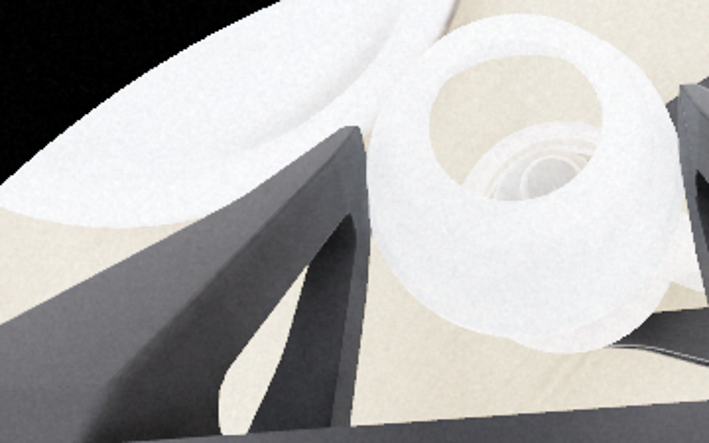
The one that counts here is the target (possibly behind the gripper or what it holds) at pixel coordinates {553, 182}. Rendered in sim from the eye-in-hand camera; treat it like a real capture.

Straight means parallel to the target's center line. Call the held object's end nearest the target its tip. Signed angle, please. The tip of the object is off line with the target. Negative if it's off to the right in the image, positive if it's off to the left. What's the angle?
-2°
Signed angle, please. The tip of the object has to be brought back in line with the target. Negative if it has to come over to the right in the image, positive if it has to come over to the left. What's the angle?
2°
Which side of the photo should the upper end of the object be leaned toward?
The right.
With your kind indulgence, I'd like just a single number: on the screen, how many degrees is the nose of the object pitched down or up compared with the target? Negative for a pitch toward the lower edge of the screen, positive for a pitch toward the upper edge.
-8°
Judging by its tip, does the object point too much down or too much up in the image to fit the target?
down
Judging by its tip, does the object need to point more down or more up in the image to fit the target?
up
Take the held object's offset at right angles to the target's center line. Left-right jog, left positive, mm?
-4.7 mm
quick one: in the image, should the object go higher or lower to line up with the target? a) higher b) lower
a
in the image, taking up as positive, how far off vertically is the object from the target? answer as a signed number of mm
-2.8 mm
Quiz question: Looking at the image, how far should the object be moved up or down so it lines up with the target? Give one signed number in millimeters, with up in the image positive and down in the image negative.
+2.8 mm
